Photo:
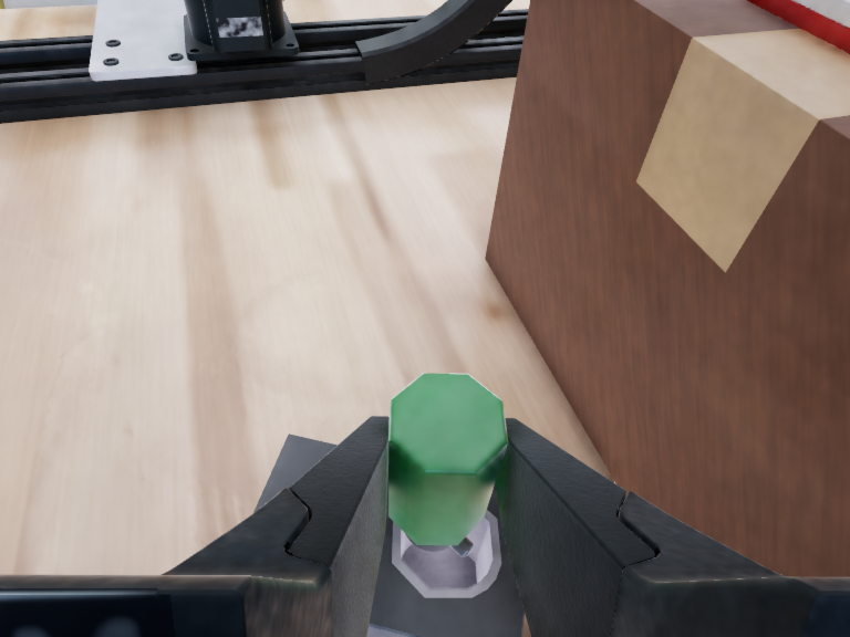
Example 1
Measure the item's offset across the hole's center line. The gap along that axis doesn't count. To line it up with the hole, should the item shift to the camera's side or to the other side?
the camera's side
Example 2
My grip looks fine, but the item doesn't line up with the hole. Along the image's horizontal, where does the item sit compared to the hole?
To the left of it.
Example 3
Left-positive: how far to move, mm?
-4 mm
